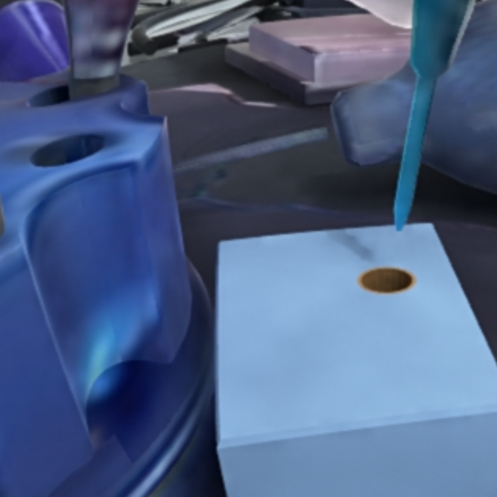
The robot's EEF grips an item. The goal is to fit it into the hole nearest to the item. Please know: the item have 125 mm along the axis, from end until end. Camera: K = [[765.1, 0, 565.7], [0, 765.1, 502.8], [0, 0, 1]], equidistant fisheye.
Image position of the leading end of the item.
(398, 230)
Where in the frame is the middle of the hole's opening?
(386, 280)
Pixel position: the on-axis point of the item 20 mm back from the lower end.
(431, 54)
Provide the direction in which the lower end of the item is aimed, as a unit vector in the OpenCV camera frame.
[-0.26, 0.70, 0.67]
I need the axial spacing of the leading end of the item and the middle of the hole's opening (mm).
5.4 mm
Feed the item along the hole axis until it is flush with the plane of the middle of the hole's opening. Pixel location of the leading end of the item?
(396, 272)
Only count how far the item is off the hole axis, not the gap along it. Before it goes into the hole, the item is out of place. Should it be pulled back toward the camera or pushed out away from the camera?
Pulled back
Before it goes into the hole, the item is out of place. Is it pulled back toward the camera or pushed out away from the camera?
Pushed out
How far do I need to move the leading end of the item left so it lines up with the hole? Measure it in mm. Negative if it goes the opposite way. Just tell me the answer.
1.1
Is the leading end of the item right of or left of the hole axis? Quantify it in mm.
right, 1.1 mm
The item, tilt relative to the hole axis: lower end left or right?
left
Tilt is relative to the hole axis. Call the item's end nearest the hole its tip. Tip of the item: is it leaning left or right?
Left.
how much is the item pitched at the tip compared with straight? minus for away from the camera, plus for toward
+2°
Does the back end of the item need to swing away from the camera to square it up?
No
